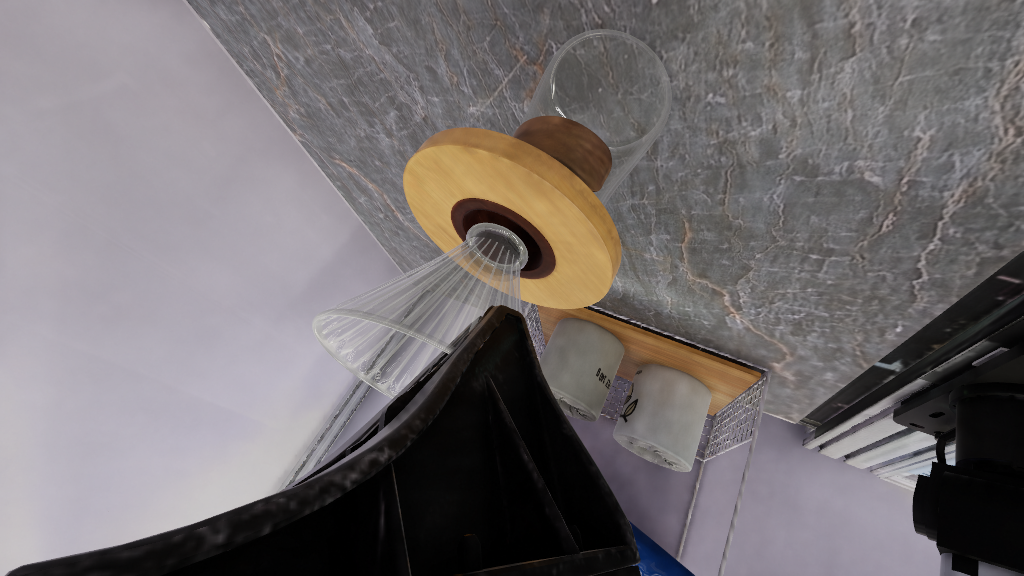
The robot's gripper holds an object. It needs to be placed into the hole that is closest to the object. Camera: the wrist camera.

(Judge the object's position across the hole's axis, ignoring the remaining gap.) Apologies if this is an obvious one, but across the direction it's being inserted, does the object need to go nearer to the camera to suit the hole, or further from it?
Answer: further

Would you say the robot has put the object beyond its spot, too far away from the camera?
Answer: No

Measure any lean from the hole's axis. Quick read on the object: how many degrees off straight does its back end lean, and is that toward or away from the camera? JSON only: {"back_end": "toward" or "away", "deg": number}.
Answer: {"back_end": "toward", "deg": 9}

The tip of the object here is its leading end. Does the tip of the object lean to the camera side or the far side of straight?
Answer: It leans to the far side, by 9°.

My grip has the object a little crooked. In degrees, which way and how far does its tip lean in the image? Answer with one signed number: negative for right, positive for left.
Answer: 3°

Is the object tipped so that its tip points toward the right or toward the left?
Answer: Its tip points toward the left.

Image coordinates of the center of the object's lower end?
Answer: (497,246)

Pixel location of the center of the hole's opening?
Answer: (501,242)

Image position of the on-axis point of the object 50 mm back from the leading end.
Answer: (454,326)

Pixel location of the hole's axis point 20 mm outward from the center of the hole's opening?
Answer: (482,272)

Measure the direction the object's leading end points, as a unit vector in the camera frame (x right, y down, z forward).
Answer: [0.36, -0.76, 0.54]

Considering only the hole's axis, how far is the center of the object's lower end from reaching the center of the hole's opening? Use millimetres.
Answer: 5 mm

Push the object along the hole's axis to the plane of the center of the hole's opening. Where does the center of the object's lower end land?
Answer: (502,239)

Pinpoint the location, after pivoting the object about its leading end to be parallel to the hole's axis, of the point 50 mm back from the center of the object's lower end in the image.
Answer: (445,328)
